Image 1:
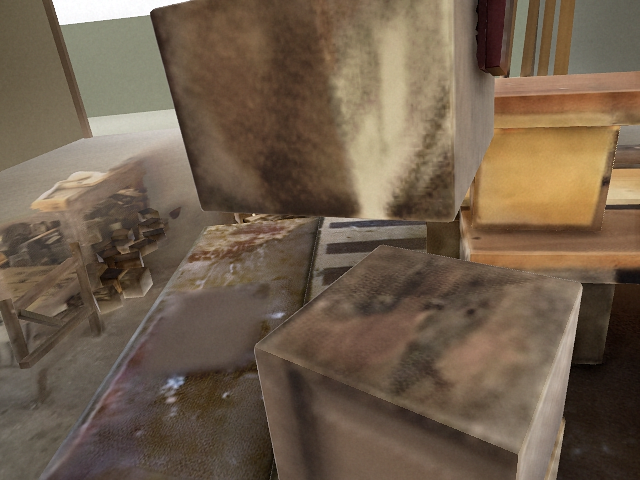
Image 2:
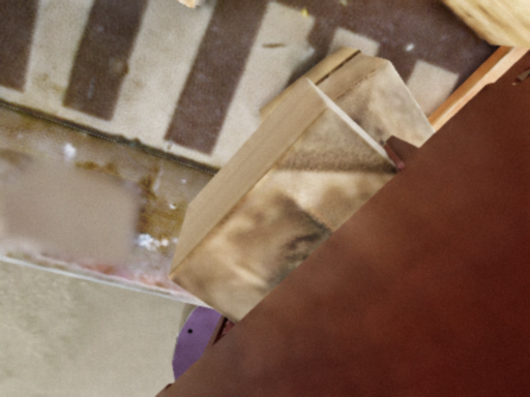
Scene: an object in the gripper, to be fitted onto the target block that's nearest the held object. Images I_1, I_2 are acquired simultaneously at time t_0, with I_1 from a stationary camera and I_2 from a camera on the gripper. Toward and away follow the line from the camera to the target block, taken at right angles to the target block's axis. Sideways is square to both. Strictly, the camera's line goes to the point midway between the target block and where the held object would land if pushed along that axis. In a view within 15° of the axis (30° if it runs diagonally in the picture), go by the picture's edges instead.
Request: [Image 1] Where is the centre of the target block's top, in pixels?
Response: (425, 311)

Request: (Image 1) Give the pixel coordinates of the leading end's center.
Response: (361, 172)

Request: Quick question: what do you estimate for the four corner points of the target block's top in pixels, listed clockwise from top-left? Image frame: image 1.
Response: (250, 345), (380, 242), (584, 280), (520, 455)

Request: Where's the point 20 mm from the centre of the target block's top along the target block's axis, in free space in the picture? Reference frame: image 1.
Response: (425, 258)

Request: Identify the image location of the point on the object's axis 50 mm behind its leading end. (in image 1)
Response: (346, 27)

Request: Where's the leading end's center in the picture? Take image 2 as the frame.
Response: (310, 200)

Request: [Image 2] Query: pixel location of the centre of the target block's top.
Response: (368, 165)

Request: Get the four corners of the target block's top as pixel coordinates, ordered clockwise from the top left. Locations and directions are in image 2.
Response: (267, 152), (389, 58), (465, 177), (351, 254)

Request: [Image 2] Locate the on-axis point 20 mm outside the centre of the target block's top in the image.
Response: (378, 176)

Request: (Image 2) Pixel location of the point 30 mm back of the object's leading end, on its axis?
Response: (320, 229)

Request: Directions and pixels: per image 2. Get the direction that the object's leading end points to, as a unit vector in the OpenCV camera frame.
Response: [-0.04, -0.41, 0.91]

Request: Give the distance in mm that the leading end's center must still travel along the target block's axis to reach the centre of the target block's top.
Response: 40.2 mm

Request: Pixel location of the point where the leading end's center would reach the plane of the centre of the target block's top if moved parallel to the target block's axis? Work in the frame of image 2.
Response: (301, 174)

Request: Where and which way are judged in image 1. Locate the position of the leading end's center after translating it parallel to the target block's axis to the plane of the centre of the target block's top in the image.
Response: (367, 266)

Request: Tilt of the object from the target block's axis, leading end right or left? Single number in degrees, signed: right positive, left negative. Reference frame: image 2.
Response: 1

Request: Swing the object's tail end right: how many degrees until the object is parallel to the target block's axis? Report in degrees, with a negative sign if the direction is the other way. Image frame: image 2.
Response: 1

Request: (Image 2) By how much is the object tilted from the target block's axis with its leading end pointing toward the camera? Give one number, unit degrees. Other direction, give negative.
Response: 2

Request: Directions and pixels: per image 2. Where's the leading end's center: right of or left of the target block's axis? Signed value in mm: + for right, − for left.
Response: -36.0

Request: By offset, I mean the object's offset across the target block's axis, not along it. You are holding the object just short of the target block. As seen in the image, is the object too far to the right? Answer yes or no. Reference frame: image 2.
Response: No

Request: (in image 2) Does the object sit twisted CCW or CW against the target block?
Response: It sits twisted 11° CCW.

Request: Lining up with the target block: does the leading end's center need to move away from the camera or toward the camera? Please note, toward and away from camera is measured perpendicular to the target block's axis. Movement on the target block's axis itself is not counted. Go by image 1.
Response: Toward

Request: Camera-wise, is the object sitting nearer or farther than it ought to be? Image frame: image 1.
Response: farther

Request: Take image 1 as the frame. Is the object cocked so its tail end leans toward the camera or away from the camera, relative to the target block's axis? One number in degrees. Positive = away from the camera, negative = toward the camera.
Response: -1
